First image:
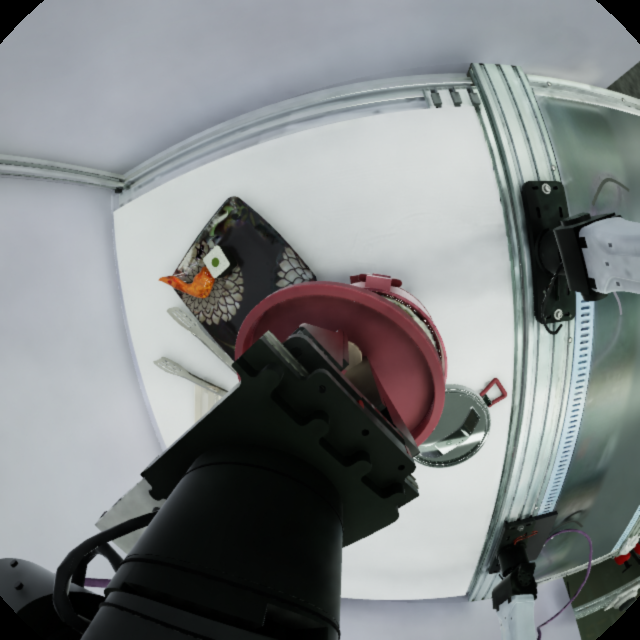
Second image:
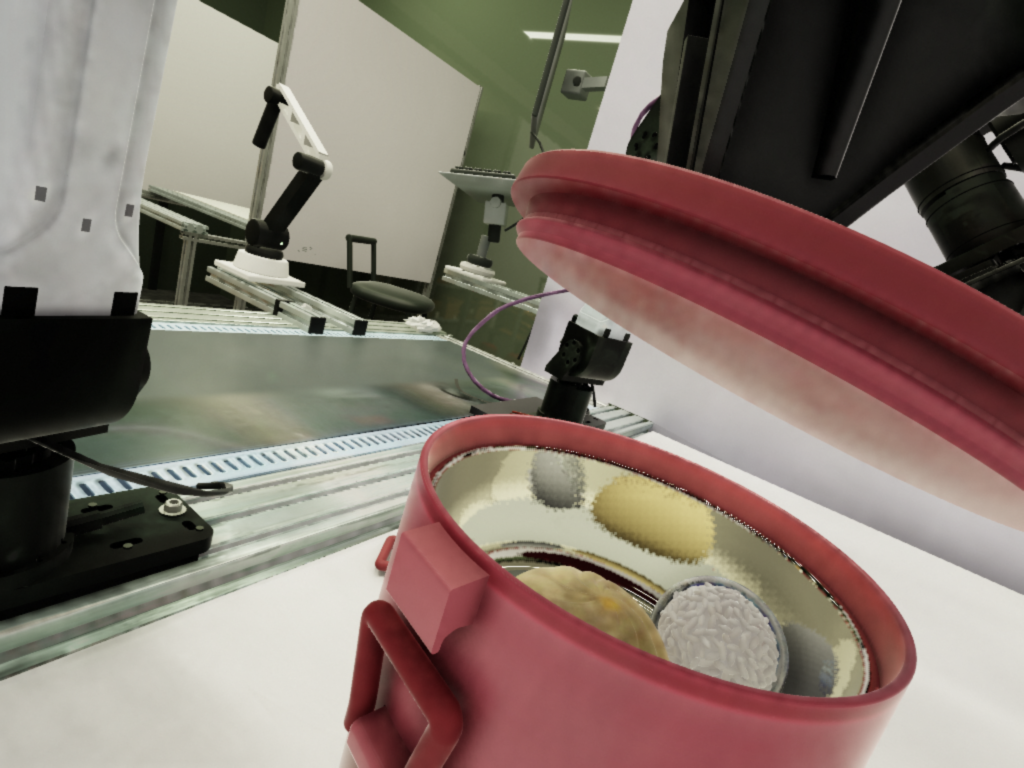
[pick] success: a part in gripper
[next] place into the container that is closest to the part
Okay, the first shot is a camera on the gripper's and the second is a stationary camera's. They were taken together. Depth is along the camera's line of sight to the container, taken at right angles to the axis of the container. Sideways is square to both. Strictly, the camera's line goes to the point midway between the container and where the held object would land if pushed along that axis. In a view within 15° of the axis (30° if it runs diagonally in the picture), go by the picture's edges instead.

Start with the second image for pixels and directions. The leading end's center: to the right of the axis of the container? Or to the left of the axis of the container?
right
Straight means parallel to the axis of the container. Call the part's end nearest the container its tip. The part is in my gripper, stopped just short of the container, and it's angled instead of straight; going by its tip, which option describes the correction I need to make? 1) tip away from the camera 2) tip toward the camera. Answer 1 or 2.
1
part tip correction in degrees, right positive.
10.5
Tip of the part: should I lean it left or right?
Right.
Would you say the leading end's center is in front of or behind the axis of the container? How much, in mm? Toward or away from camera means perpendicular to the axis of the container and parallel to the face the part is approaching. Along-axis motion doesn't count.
16 mm in front
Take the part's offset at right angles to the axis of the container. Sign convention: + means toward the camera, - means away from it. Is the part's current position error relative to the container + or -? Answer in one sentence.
The error is +.
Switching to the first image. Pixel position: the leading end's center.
[336, 379]
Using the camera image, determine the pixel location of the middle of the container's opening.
[363, 372]
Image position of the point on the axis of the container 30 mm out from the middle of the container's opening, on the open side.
[359, 386]
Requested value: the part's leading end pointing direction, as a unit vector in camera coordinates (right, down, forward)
[0.34, -0.40, 0.85]
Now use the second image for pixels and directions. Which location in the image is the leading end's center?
[738, 375]
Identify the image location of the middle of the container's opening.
[648, 507]
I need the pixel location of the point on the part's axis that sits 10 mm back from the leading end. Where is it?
[760, 342]
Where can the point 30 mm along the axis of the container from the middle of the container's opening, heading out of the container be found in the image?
[683, 419]
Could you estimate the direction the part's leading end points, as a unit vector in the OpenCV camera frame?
[-0.51, 0.85, 0.12]
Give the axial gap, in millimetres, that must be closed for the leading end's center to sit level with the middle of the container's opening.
49 mm
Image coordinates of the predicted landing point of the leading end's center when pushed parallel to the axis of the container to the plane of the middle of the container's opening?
[670, 540]
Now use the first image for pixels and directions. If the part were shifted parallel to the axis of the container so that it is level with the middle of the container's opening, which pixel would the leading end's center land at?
[347, 357]
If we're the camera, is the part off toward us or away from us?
toward us
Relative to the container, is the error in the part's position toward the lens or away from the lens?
Toward the lens
